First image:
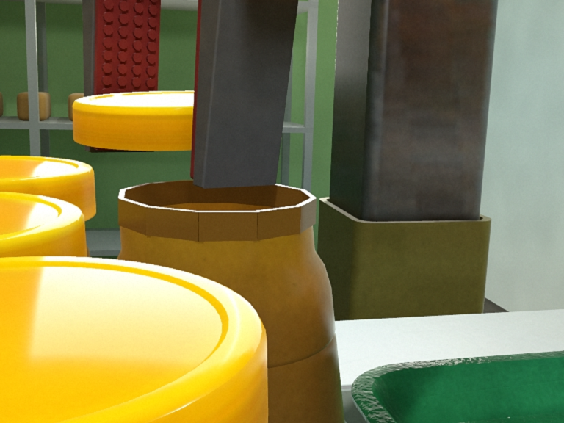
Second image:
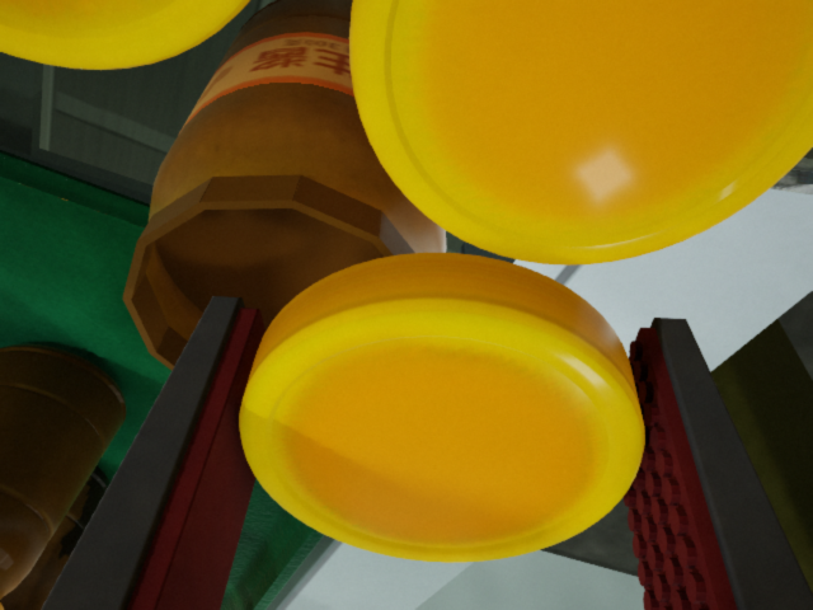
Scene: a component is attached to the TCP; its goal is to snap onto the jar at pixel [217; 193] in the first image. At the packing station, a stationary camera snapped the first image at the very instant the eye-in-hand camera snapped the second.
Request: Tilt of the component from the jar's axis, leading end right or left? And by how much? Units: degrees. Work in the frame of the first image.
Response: 2.3° right
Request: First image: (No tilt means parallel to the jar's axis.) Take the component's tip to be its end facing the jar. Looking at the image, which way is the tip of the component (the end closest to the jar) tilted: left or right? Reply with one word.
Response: right
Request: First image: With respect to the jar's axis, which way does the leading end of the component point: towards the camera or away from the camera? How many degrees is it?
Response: 3.0° away
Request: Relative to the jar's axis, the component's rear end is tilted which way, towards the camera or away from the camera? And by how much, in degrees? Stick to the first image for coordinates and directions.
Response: 3.0° towards
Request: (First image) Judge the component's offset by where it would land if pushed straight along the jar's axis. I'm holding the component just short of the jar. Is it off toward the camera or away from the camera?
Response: It's off away from the camera.
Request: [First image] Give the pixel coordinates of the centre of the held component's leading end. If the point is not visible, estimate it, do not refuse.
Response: (177, 135)
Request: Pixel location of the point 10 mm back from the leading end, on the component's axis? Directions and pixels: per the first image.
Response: (175, 101)
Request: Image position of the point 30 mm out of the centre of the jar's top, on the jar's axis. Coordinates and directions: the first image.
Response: (219, 78)
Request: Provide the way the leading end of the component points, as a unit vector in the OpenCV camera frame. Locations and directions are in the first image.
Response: [0.00, 0.97, 0.24]
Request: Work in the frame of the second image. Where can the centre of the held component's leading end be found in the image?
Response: (439, 406)
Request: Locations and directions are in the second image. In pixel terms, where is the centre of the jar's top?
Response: (279, 326)
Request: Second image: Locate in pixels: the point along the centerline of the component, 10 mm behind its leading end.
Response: (437, 458)
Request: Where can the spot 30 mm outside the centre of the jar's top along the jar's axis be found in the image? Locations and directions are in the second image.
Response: (236, 482)
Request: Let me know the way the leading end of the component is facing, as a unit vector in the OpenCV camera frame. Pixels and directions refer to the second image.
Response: [0.07, -0.63, 0.77]
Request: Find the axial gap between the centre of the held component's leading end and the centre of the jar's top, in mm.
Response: 13
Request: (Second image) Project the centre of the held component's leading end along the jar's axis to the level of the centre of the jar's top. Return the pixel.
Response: (439, 345)
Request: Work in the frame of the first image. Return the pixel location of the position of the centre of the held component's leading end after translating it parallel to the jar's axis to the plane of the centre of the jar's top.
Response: (177, 179)
